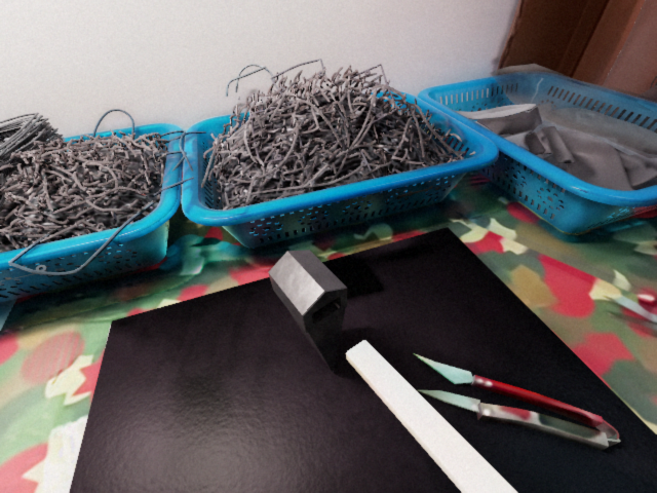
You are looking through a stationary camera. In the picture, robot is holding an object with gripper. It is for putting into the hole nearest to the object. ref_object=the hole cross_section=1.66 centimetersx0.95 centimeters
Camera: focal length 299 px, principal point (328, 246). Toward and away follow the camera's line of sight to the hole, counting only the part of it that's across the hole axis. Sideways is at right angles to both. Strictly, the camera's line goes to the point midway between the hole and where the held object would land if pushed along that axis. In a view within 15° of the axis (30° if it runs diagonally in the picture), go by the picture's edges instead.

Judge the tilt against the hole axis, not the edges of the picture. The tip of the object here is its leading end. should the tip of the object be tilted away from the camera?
no
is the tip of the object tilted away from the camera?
yes
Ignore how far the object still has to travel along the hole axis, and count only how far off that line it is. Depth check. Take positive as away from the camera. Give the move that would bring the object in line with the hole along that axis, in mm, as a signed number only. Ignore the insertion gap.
-5
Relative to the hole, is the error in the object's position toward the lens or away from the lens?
Away from the lens
